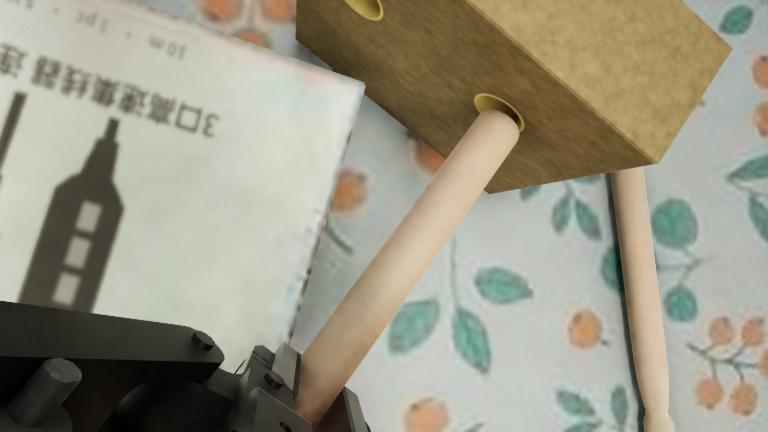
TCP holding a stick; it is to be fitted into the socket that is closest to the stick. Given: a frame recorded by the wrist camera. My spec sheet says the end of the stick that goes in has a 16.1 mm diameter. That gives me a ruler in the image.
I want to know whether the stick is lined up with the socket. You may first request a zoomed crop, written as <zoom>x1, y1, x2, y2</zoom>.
<zoom>410, 70, 570, 230</zoom>
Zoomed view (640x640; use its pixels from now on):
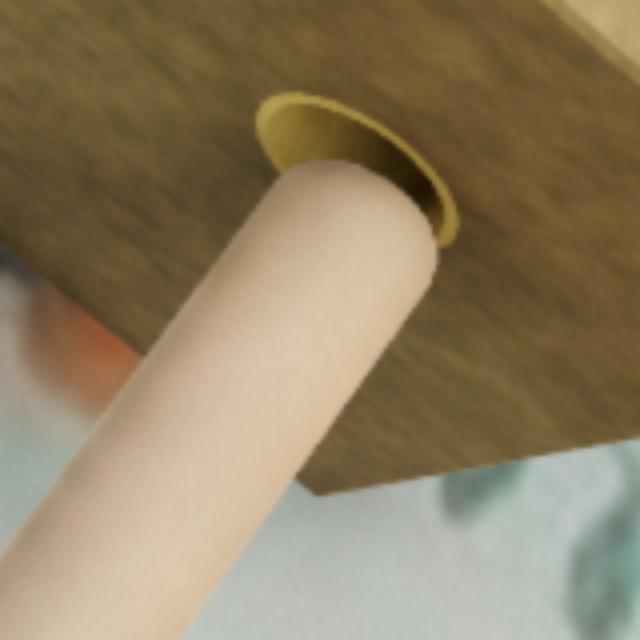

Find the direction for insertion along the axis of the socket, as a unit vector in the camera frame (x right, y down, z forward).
[0.59, -0.80, 0.14]

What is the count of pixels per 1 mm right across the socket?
11.2

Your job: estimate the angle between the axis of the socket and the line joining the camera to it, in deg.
65°

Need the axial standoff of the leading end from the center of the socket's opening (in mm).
1.8 mm

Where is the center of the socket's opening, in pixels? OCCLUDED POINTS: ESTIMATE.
(354, 174)

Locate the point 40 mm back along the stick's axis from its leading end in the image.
(121, 552)

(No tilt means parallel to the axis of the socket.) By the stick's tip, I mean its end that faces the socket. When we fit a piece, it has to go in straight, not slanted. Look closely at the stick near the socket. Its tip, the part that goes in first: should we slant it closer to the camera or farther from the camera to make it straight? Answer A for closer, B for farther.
A

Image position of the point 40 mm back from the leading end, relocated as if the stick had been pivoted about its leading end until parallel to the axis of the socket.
(118, 560)

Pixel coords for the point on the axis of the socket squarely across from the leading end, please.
(343, 189)

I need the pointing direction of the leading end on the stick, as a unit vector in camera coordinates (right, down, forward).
[0.59, -0.78, 0.21]

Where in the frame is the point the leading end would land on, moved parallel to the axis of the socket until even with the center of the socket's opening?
(388, 182)

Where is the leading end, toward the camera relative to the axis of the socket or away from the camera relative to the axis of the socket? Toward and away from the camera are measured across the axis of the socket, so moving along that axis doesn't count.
toward

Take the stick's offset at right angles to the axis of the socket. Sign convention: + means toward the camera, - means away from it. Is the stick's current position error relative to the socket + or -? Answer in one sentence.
The error is +.

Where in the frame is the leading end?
(377, 198)

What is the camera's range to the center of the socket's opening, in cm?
18.2 cm
